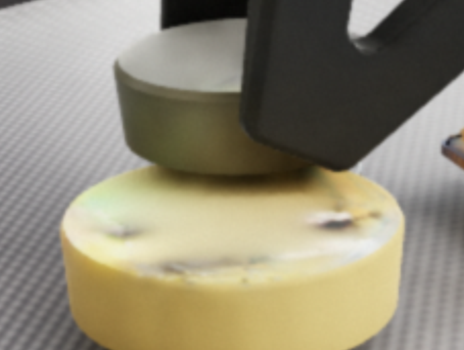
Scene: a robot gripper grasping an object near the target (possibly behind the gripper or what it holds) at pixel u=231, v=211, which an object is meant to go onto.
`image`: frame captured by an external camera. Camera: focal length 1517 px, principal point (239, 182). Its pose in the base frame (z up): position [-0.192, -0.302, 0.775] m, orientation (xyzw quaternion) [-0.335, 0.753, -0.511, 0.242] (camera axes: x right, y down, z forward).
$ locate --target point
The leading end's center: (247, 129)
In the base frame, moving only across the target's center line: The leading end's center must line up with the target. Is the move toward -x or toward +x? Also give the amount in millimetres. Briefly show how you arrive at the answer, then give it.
Move to the right ≈ -2.1 mm, along [-0.65, -0.76, 0.00]
Move further from the camera ≈ -20.7 mm, along [0.76, -0.65, 0.00]
x: -2.1 × -0.65 + -20.7 × 0.76 = -14.4 mm
So: -x, 14.4 mm
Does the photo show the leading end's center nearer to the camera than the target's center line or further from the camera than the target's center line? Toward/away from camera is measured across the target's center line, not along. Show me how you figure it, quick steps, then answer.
Leading end at (247, 129), target at (231, 211)
Gap along the axis ≈ 2.6 mm
Pushed straight on, it lands at (247, 149)
Its miss has a component of 61.7 px further from the camera
Scale that way ≈ 2.97 px/mm
Offset = 61.7 / 2.97 = 20.8 mm
So: Further
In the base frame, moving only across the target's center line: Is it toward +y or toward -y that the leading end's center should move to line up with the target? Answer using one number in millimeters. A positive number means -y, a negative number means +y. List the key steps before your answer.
Move to the right ≈ -2.1 mm, along [-0.65, -0.76, 0.00]
Move further from the camera ≈ -20.7 mm, along [0.76, -0.65, 0.00]
y: -2.1 × -0.76 + -20.7 × -0.65 = 15.1 mm
So: -15.1
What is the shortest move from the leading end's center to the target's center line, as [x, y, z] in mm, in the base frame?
[-14.4, 15.1, 0.0]
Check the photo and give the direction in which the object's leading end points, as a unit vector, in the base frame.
[-0.01, -0.02, -1.00]
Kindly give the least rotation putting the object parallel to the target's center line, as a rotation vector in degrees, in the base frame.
[1, 0, 0]
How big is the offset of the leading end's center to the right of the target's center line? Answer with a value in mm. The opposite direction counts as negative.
2.1
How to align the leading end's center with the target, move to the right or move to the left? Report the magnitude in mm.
Left, 2.1 mm
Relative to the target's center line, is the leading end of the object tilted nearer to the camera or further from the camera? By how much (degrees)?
Further, 1°
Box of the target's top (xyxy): [60, 152, 403, 284]
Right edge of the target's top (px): (404, 207)
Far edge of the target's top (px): (231, 152)
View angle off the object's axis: 70°
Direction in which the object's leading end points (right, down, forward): [0.04, 0.93, 0.37]
